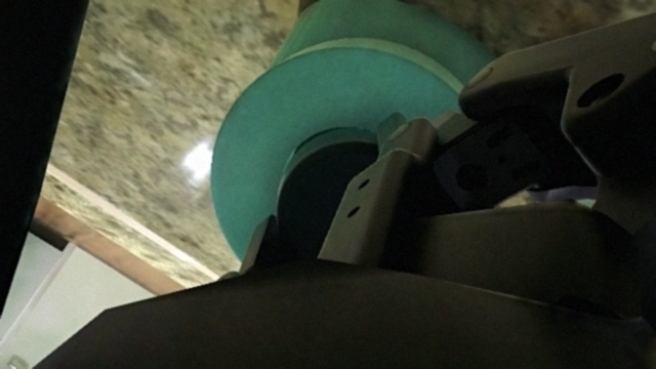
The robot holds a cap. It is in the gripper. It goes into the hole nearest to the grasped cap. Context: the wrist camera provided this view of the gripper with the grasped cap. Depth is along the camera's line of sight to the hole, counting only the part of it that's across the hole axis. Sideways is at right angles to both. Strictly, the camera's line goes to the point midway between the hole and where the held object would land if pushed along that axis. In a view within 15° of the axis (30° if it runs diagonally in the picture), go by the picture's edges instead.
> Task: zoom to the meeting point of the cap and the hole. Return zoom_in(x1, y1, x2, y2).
zoom_in(220, 80, 470, 330)
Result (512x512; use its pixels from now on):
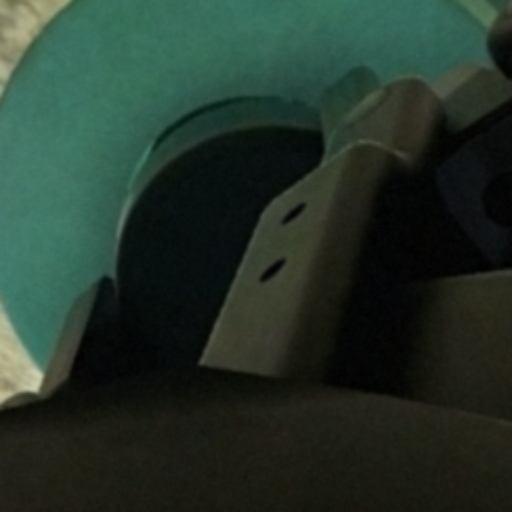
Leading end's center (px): (265, 241)
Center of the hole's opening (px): (263, 236)
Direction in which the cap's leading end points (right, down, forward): [-0.02, -0.35, 0.94]
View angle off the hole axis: 22°
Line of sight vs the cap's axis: 22°
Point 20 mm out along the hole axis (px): (239, 289)
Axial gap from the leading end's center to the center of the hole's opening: 8 mm
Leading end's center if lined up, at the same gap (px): (253, 256)
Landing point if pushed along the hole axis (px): (274, 220)
